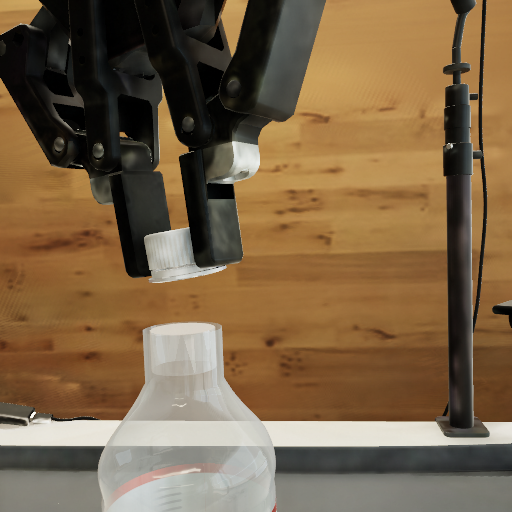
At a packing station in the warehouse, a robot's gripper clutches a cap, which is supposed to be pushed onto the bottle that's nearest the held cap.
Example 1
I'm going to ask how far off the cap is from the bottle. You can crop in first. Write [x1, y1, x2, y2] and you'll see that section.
[110, 180, 280, 350]
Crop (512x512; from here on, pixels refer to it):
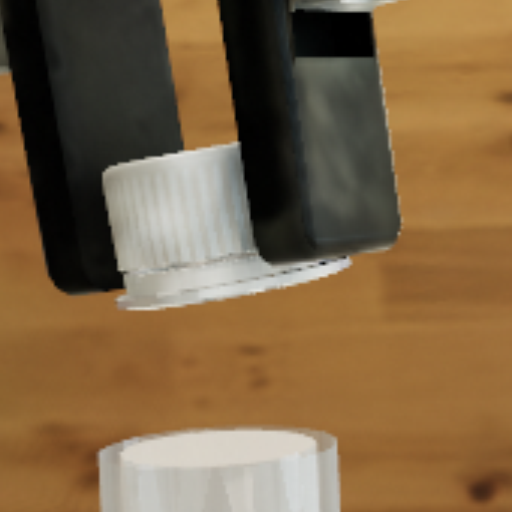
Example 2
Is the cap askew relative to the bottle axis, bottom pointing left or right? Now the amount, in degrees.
8° right
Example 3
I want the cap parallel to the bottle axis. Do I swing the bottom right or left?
Left
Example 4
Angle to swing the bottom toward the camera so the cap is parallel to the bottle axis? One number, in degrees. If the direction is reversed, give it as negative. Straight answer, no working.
-1
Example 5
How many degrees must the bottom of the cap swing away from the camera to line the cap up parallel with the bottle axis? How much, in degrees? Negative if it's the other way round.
1
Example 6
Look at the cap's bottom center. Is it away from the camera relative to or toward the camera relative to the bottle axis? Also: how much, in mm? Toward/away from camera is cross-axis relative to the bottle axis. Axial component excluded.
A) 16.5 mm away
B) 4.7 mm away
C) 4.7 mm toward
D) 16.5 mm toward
B
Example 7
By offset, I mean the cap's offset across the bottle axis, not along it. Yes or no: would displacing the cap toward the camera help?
Yes
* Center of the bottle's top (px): (218, 446)
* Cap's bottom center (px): (235, 289)
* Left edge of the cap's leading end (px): (117, 311)
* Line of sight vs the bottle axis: 80°
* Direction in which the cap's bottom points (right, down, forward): [0.17, 0.98, 0.05]
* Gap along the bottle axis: 17.4 mm
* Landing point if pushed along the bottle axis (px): (242, 438)
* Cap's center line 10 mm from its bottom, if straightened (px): (231, 203)
